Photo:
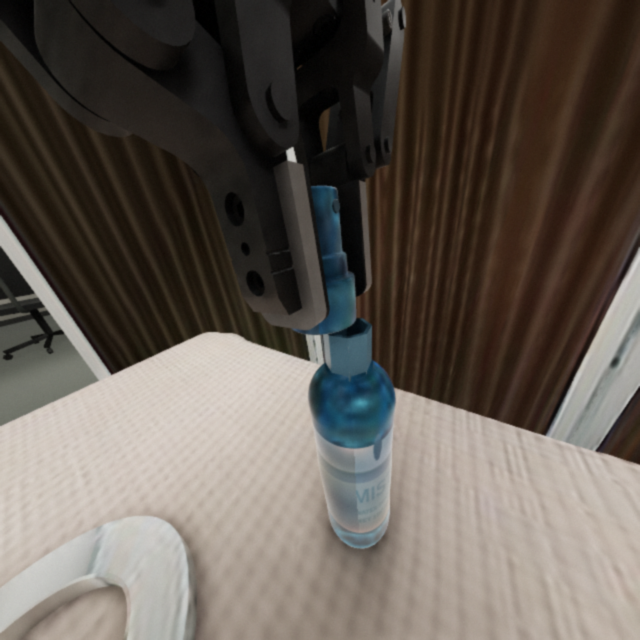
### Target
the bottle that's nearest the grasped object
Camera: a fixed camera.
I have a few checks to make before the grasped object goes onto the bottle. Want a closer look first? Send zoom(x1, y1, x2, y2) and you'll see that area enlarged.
zoom(260, 250, 430, 420)
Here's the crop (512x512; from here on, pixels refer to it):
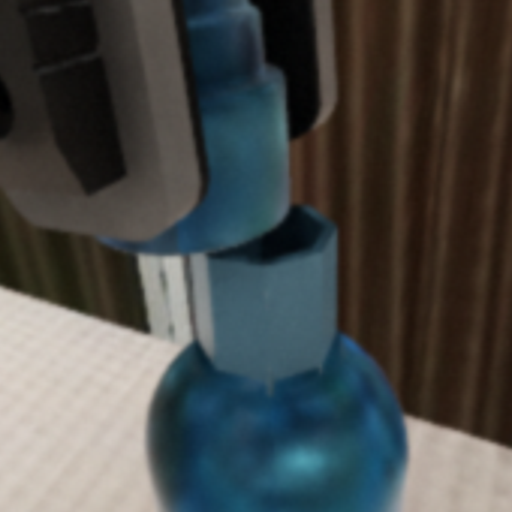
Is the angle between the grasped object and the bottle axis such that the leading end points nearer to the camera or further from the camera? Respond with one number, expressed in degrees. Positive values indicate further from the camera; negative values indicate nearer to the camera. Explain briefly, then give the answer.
Leading end at [189, 214]
10 mm back along its center line: [182, 136]
If it were straight, that would be at [181, 137]
The difference has a component of 0.5 px further from the camera
At about 2.59 px/mm, that's 0.5 / 2.59 = 0.2 mm
Its top leans asin(0.2 / 10) = 1° that way, so its leading end points nearer to the camera
Answer: -1
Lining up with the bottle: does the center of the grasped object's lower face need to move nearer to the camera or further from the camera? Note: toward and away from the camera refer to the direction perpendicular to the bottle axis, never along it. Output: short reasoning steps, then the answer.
Leading end at [189, 214], bottle at [260, 228]
Gap along the axis ≈ 3.8 mm
Pushed straight on, it lands at [192, 241]
Its miss has a component of 7.3 px nearer to the camera
Scale that way ≈ 3.52 px/mm
Offset = 7.3 / 3.52 = 2.1 mm
Answer: further
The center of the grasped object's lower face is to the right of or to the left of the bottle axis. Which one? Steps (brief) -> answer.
Leading end at [189, 214], bottle at [260, 228]
Gap along the axis ≈ 3.8 mm
Pushed straight on, it lands at [192, 241]
Its miss has a component of 69.2 px to the left
Scale that way ≈ 7.84 px/mm
Offset = 69.2 / 7.84 = 8.8 mm
Answer: left
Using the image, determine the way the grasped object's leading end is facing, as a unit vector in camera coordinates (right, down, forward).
[0.09, 0.92, 0.39]
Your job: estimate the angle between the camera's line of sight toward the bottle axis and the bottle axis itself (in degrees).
64°
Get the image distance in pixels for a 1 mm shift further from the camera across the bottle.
3.5
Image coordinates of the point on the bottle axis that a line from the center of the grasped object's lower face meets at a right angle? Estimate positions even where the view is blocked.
[259, 201]
